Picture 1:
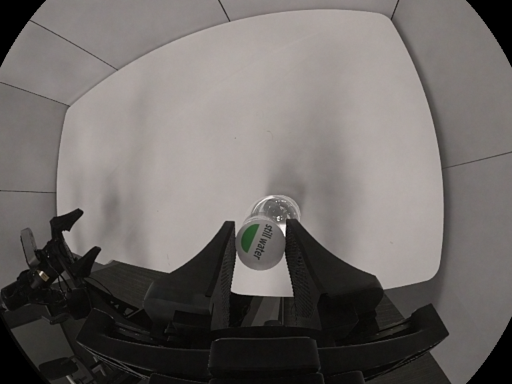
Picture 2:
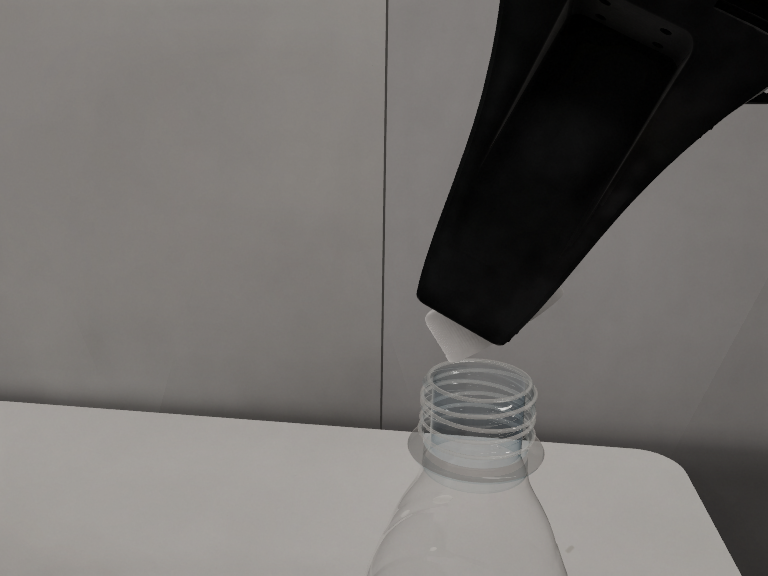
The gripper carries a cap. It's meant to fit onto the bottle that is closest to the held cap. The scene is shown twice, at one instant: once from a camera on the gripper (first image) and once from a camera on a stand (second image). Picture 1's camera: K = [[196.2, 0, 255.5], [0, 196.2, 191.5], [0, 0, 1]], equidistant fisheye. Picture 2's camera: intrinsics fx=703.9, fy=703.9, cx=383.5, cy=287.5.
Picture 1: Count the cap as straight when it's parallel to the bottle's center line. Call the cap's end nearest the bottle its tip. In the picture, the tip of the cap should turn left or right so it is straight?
right
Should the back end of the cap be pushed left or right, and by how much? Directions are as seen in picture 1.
Left, 9°
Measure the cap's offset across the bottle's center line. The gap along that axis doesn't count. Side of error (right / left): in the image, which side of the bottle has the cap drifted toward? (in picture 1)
Right
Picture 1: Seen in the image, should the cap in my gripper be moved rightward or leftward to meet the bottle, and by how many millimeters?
Leftward, 5.8 mm
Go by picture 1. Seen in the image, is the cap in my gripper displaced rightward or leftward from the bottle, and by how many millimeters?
Rightward, 5.8 mm
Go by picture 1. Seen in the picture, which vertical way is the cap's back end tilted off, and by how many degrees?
Up, 36°
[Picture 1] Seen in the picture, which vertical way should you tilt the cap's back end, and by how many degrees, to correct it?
Down, 36°
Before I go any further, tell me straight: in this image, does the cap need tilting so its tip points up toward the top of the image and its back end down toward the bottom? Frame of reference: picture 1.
Yes
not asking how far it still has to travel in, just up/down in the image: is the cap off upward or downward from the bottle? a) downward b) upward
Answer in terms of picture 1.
a
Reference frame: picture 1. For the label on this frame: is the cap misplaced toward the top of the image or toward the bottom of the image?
Bottom
